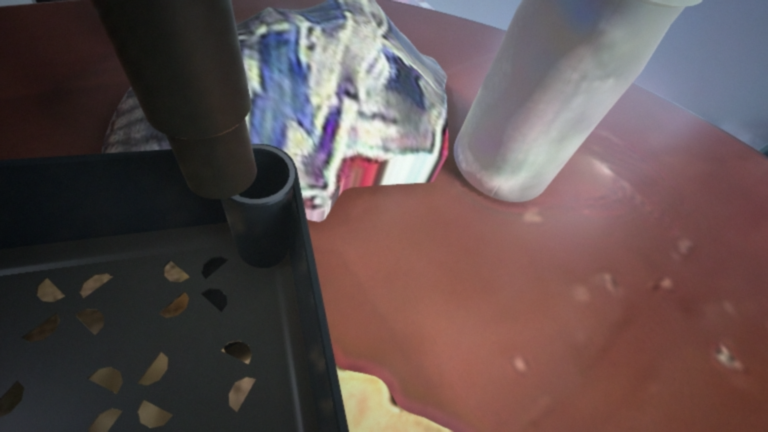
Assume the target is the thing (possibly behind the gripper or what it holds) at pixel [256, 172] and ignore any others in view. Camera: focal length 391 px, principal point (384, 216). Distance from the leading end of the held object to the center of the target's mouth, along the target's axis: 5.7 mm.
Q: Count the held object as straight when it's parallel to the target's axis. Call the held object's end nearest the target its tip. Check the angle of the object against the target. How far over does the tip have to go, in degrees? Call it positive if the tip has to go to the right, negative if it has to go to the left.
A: -4°

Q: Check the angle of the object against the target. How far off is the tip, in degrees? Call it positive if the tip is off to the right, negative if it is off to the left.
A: +4°

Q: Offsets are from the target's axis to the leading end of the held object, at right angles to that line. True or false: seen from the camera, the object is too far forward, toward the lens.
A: True

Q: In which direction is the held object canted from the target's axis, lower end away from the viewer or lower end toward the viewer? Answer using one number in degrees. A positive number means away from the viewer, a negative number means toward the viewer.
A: -5

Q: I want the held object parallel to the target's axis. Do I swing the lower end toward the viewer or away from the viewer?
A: Away
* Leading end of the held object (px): (222, 175)
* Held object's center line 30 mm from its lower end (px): (176, 33)
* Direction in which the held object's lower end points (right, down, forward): [-0.10, 0.60, 0.79]
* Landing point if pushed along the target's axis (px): (226, 191)
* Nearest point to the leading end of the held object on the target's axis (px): (254, 155)
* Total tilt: 6 degrees
